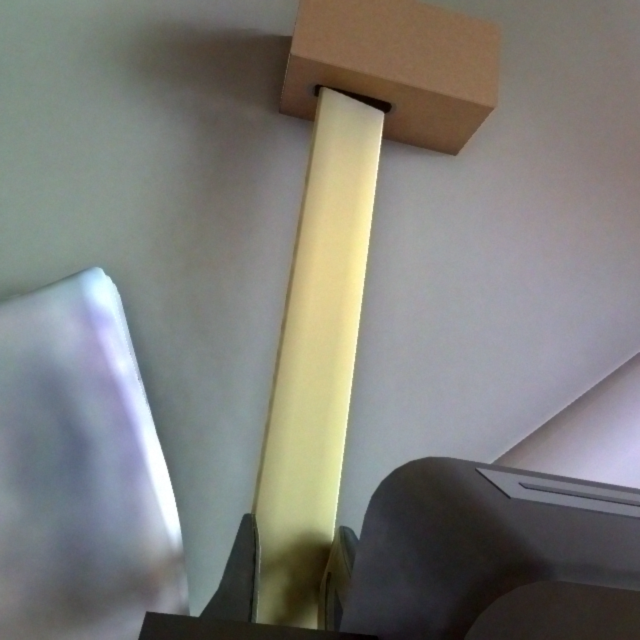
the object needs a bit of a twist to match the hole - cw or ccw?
ccw

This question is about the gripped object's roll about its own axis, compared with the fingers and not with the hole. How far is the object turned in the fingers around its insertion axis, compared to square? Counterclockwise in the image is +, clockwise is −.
-12°

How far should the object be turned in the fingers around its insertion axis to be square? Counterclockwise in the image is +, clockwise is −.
12°

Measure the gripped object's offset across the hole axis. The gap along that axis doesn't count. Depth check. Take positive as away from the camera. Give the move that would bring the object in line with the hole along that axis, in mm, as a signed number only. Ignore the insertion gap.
+1.6
